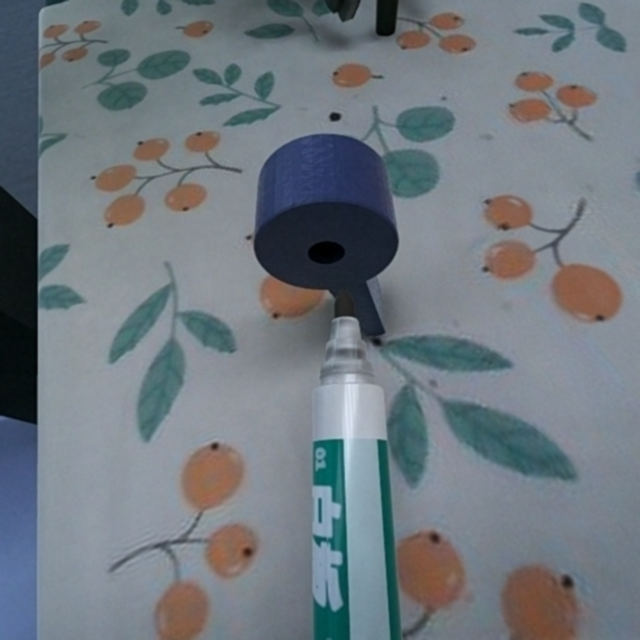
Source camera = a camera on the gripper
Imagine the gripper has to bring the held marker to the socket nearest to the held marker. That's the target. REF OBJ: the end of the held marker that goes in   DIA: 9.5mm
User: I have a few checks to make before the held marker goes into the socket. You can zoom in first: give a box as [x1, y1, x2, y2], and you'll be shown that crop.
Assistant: [200, 180, 440, 420]
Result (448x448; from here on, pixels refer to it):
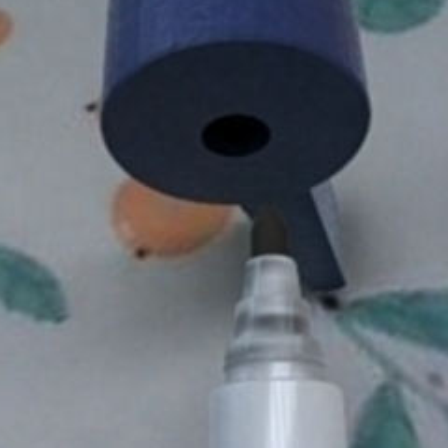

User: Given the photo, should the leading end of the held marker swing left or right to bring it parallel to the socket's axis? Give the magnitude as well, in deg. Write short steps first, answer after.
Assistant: Leading end at (268, 207)
30 mm back along its center line: (277, 428)
If it were straight, that would be at (282, 424)
The difference has a component of 5.1 px left
At about 8.38 px/mm, that's 5.1 / 8.38 = 0.6 mm
Its back end leans asin(0.6 / 30) = 1° that way, so its leading end points right
Final answer: 1° left

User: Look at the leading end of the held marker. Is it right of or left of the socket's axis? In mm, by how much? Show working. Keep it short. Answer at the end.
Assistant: Leading end at (268, 207), socket at (235, 136)
Gap along the axis ≈ 12.1 mm
Pushed straight in, it lands at (263, 135)
Its miss has a component of 28.0 px right
Scale that way ≈ 6.88 px/mm
Offset = 28.0 / 6.88 = 4.1 mm
Final answer: 4.1 mm right

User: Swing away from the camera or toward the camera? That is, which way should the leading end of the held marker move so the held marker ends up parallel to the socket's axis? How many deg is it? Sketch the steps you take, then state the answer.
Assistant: If it were straight, the held marker would be seen about 59° from end-on
It's seen about 63° from end-on
Its back end leans 63 - 59 = 4° away from the camera, so its leading end points toward the camera
Final answer: 4° away
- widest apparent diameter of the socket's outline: 70 px
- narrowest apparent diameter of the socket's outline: 42 px
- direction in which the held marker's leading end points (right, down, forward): [-0.01, -0.92, 0.39]
